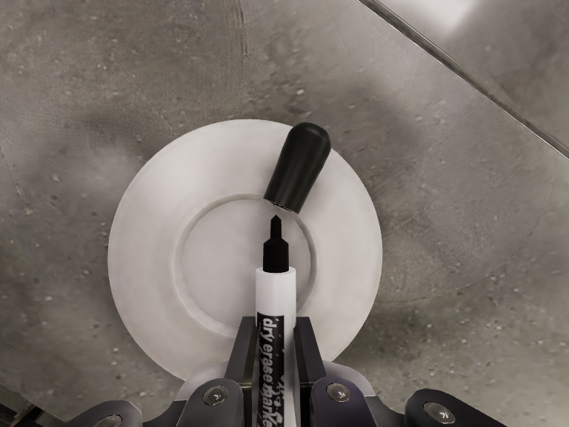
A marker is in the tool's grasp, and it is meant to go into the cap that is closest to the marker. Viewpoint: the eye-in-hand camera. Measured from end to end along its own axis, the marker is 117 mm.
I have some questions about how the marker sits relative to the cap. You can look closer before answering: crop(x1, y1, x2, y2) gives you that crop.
crop(200, 180, 340, 320)
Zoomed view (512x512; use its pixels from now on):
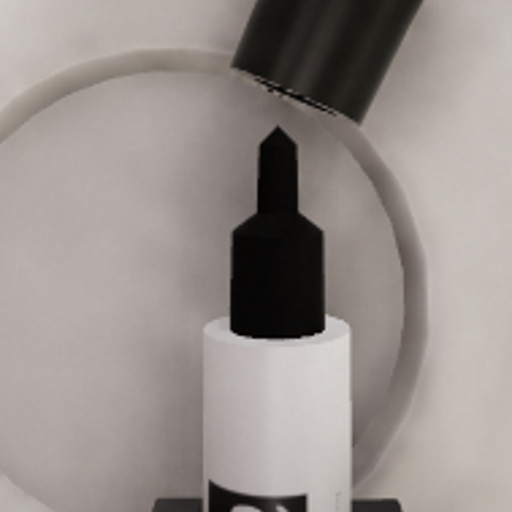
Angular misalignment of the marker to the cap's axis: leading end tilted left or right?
left
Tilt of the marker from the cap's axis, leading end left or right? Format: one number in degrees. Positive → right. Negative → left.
-24
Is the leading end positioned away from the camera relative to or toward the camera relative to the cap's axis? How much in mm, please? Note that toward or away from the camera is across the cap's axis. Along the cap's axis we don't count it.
Unclear from this view: probably between 26.0 mm toward and 0.0 mm. A closer look or another angle would help.
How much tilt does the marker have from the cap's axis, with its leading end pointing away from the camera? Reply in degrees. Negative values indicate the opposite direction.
-1
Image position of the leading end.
(278, 125)
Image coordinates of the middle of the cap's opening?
(295, 96)
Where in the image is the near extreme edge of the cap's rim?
(296, 94)
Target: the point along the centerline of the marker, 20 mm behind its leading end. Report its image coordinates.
(277, 317)
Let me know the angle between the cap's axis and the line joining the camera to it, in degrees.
87
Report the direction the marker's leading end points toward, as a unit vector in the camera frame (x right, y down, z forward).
[0.00, -1.00, 0.00]
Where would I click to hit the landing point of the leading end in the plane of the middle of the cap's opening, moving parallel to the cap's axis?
(293, 91)
